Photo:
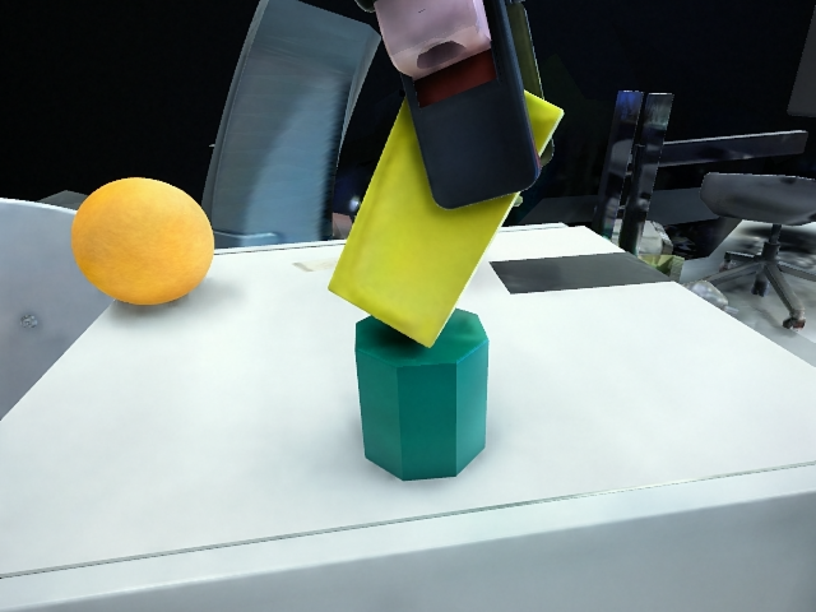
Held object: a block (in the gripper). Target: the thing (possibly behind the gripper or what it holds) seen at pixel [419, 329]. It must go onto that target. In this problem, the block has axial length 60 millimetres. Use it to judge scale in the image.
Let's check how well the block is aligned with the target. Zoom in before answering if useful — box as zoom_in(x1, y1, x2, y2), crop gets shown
zoom_in(290, 100, 630, 440)
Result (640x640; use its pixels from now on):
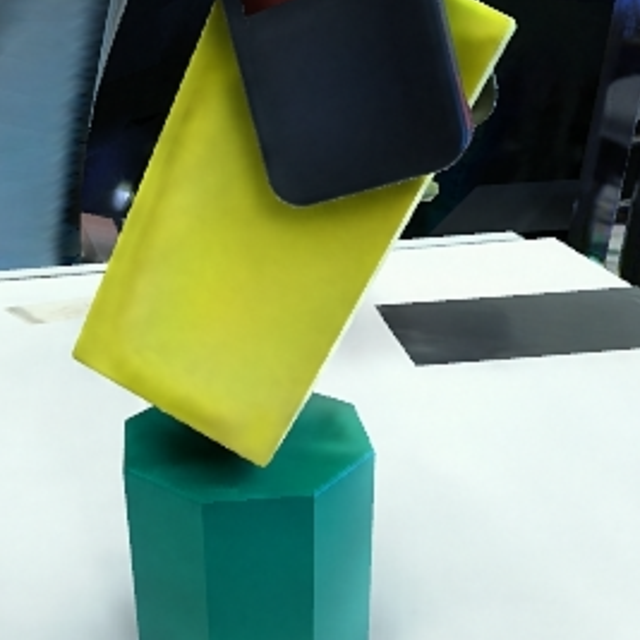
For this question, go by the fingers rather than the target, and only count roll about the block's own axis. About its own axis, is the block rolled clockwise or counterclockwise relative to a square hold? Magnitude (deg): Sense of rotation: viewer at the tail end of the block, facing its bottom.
0°
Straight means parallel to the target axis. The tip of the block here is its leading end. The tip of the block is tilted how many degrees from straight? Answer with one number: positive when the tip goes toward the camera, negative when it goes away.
-4°
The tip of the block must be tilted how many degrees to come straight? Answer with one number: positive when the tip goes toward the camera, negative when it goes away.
+4°
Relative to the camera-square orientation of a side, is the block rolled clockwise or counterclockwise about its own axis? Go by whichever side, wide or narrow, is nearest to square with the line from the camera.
Clockwise
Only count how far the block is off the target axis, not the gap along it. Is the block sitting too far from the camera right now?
No
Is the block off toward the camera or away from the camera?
toward the camera
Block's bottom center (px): (200, 376)
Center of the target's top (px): (245, 432)
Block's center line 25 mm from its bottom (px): (274, 225)
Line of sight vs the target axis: 62°
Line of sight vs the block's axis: 64°
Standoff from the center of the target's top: 11.2 mm
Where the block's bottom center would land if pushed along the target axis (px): (204, 444)
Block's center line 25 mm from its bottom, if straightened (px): (191, 206)
